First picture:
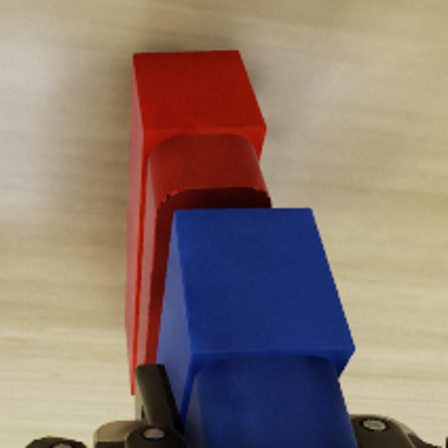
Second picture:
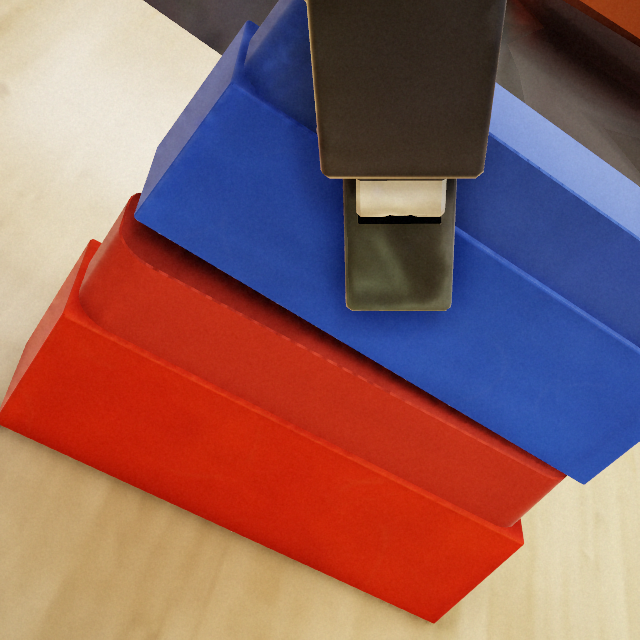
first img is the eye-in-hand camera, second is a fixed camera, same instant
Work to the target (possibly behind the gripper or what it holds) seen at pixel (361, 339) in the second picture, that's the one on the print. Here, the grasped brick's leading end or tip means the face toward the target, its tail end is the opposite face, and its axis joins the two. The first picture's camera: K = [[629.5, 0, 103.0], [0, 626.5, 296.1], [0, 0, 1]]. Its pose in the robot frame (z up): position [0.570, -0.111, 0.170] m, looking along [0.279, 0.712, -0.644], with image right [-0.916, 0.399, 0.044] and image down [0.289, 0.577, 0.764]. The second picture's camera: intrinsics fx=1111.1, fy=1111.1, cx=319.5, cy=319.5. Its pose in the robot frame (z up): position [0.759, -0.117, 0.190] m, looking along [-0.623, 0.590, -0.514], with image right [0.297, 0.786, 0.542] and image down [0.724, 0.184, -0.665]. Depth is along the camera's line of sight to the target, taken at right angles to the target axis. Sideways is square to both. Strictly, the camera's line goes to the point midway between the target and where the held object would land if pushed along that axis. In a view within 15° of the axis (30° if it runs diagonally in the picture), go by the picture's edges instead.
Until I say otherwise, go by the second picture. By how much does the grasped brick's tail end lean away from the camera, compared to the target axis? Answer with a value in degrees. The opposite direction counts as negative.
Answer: 0
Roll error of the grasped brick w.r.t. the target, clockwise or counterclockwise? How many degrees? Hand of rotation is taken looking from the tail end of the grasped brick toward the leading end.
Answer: 0°
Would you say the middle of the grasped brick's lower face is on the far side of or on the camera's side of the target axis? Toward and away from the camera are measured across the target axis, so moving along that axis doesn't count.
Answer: far side
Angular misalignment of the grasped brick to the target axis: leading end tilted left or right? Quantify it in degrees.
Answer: 3° left
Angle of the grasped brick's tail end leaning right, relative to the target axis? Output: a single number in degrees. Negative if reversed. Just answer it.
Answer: 3
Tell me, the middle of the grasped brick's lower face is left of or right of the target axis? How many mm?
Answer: 0.2 mm right
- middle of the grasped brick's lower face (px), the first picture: [207, 357]
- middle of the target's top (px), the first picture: [191, 343]
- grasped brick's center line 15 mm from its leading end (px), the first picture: [214, 401]
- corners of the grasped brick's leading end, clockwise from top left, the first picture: [173, 209], [312, 206], [227, 443], [146, 445]
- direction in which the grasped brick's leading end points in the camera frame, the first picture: [-0.02, -0.79, 0.61]
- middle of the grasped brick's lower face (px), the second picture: [377, 321]
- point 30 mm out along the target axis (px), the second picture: [438, 249]
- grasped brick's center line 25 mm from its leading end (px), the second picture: [445, 250]
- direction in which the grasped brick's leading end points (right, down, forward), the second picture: [-0.58, 0.63, 0.52]
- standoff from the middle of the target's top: 3.7 mm
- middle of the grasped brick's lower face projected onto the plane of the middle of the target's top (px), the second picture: [368, 331]
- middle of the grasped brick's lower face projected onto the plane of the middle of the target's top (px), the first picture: [205, 347]
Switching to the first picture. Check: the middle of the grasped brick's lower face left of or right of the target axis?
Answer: right
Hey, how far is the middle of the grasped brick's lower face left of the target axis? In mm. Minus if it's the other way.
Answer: -4.0
